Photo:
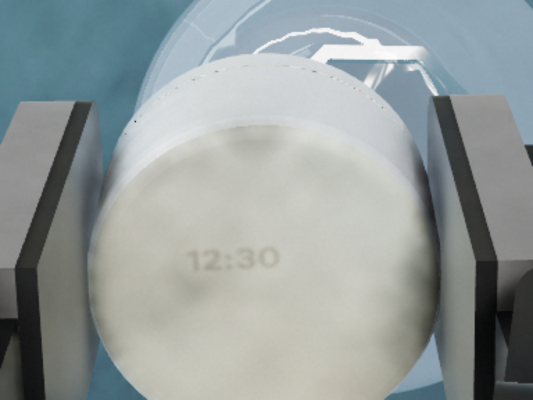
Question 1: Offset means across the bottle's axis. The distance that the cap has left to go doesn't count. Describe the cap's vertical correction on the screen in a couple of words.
Move it up
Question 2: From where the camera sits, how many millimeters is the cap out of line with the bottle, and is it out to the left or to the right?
11 mm, to the left
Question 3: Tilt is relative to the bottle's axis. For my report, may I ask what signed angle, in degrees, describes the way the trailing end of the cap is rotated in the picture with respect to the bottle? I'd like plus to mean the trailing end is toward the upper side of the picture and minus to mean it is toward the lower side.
-22°
